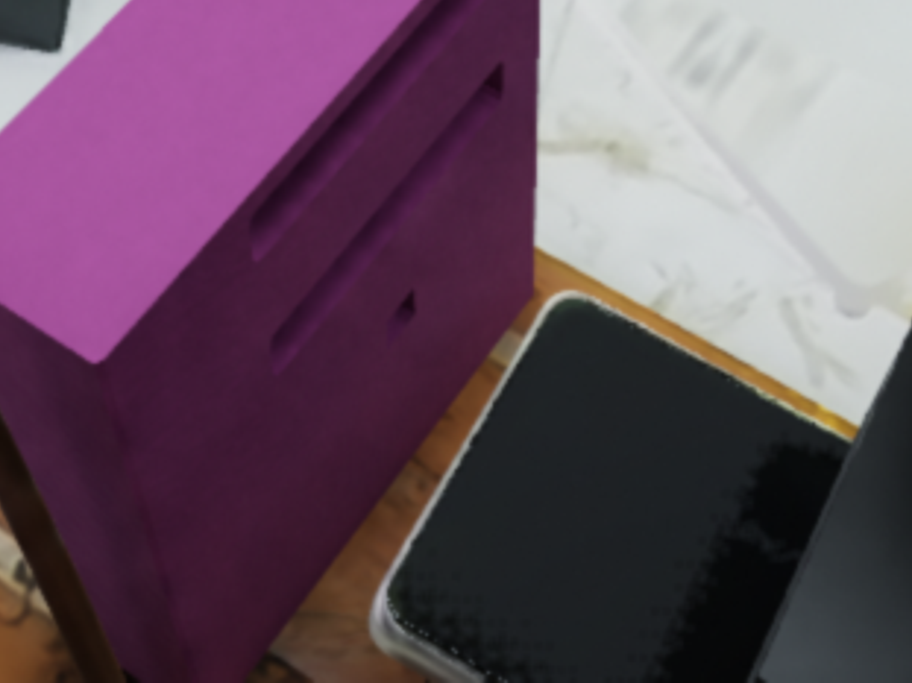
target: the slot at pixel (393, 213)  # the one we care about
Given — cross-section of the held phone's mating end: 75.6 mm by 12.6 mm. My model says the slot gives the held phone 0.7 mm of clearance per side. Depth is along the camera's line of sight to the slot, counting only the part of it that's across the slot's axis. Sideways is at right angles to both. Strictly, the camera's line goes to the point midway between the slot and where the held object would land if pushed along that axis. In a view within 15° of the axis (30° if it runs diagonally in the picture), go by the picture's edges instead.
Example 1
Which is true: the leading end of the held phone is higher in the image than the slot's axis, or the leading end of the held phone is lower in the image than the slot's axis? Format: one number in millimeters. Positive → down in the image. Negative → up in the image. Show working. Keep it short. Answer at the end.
Leading end at (459, 448), slot at (393, 213)
Gap along the axis ≈ 34.6 mm
Pushed straight in, it lands at (305, 354)
Its miss has a component of 166.2 px down in the image
Scale that way ≈ 5.35 px/mm
Offset = 166.2 / 5.35 = 31.1 mm
Answer: 31.1
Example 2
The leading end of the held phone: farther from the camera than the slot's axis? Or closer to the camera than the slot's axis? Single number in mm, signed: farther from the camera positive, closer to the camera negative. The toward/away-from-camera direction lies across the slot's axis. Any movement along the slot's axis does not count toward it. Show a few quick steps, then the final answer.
Leading end at (459, 448), slot at (393, 213)
Gap along the axis ≈ 34.6 mm
Pushed straight in, it lands at (305, 354)
Its miss has a component of 6.5 px closer to the camera
Scale that way ≈ 1.87 px/mm
Offset = 6.5 / 1.87 = 3.5 mm
Answer: -3.5
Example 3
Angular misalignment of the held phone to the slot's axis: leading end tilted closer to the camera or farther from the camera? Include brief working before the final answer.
If it were straight, the held phone would be seen about 74° from end-on
It's seen about 86° from end-on
Its rear end leans 86 - 74 = 12° farther from the camera, so its leading end points closer to the camera
Answer: closer
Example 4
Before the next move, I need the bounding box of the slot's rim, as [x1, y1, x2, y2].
[267, 57, 503, 380]
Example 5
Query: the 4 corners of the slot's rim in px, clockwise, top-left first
(503, 57), (503, 100), (274, 380), (267, 341)
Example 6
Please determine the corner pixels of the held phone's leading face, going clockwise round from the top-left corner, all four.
(551, 285), (540, 314), (360, 626), (367, 603)
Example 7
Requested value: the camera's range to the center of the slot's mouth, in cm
37.8 cm
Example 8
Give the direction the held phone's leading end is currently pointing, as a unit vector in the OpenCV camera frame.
[-0.86, -0.45, 0.24]
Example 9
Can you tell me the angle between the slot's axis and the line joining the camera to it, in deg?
70°
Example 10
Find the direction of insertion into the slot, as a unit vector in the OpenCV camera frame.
[-0.81, -0.41, 0.43]
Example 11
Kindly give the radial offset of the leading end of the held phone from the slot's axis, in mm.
31.2 mm
